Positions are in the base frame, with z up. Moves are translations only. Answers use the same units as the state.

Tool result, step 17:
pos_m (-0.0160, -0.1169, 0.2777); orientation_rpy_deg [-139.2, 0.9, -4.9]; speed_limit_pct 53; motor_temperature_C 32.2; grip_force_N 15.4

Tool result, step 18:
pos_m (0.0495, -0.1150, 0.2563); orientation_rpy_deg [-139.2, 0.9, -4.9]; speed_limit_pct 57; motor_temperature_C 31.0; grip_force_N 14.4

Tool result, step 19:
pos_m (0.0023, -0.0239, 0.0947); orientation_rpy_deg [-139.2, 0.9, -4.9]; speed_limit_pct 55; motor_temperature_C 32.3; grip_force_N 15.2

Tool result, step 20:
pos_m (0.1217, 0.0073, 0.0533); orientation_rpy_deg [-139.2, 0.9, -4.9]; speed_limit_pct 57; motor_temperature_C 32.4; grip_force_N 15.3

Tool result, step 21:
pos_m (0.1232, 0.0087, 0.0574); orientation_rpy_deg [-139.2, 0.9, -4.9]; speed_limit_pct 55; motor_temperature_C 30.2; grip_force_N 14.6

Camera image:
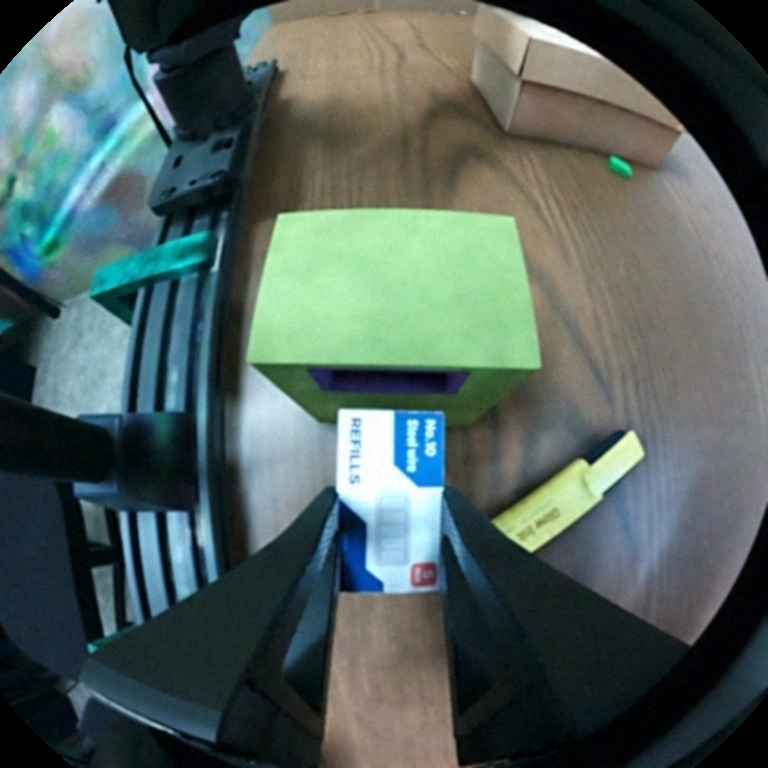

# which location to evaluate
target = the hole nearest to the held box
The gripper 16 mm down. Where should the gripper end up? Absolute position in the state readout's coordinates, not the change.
(0.1232, 0.0087, 0.0414)
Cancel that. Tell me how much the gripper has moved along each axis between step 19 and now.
(0.1209, 0.0326, -0.0373)
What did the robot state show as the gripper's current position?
(0.1232, 0.0087, 0.0574)
